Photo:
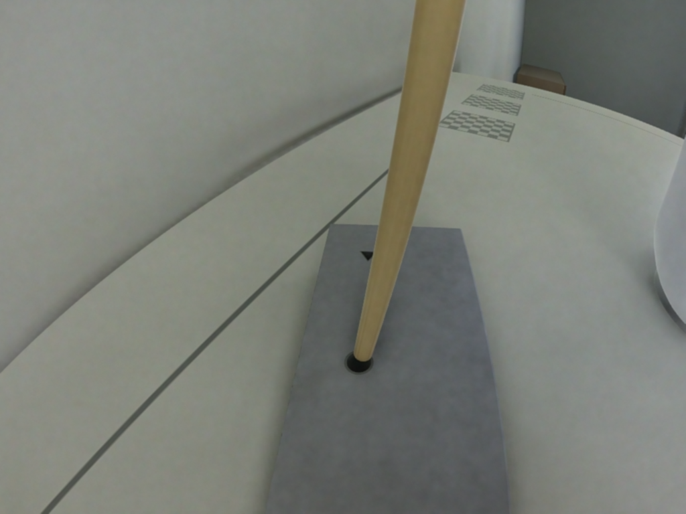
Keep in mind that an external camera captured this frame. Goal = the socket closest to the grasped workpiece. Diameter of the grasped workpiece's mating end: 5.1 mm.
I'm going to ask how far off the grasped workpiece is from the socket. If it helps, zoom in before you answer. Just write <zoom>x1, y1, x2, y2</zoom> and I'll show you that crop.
<zoom>300, 280, 410, 390</zoom>
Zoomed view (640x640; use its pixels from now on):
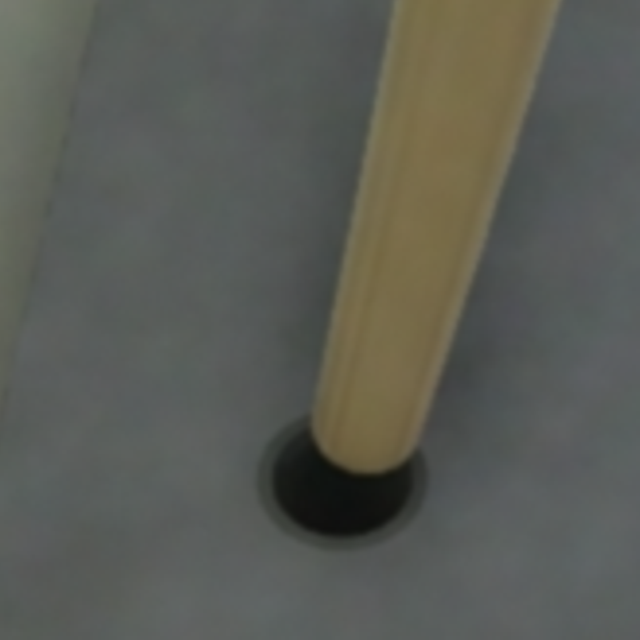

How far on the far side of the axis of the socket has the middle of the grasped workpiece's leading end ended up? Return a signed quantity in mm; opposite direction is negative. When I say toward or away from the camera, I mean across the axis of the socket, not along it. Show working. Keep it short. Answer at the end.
Bottom at [364, 430], socket at [342, 478]
Gap along the axis ≈ 2.1 mm
Pushed straight in, it lands at [364, 455]
Its miss has a component of 22.0 px away from the camera
Scale that way ≈ 17.69 px/mm
Offset = 22.0 / 17.69 = 1.2 mm
=> 1.2

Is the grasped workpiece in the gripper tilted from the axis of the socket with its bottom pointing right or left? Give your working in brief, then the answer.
Bottom at [364, 430]
20 mm back along its center line: [424, 204]
If it were straight, that would be at [364, 144]
The difference has a component of 58.8 px right
At about 26.26 px/mm, that's 58.8 / 26.26 = 2.2 mm
Its top leans asin(2.2 / 20) = 6° that way, so its bottom points left
=> Left

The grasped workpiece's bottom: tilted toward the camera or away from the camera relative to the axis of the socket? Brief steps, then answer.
Bottom at [364, 430]
20 mm back along its center line: [424, 204]
If it were straight, that would be at [364, 144]
The difference has a component of 55.6 px toward the camera
At about 19.59 px/mm, that's 55.6 / 19.59 = 2.8 mm
Its top leans asin(2.8 / 20) = 8° that way, so its bottom points away from the camera
=> Away
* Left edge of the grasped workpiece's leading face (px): [309, 428]
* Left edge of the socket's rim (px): [270, 478]
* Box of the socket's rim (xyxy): [271, 420, 412, 537]
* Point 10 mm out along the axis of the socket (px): [340, 354]
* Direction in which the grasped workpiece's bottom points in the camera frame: [-0.07, 0.66, 0.74]
